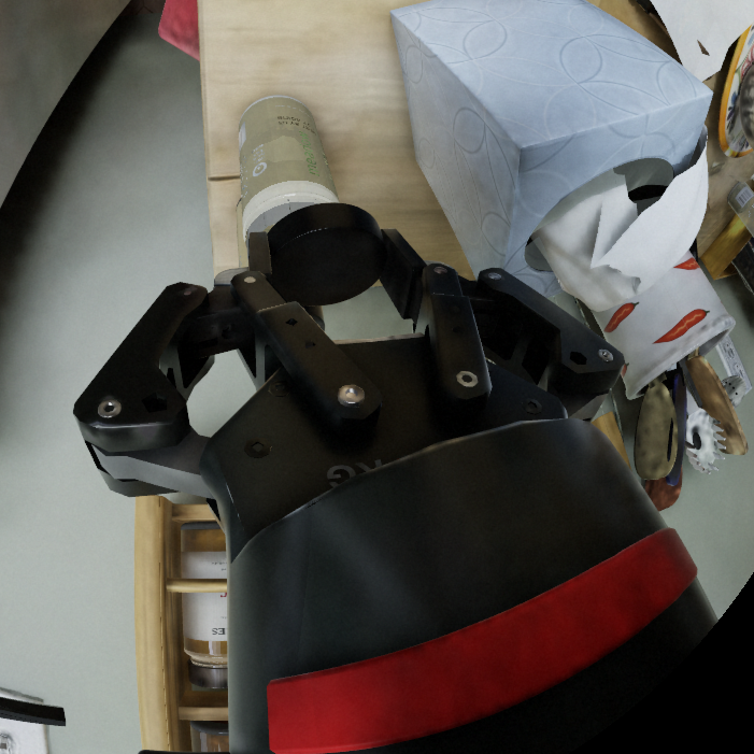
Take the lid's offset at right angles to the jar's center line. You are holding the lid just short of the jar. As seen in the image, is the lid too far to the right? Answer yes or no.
Yes

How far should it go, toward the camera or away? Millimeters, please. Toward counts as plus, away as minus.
-6 mm

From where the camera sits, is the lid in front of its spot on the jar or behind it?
in front

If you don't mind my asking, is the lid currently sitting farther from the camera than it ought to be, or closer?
closer
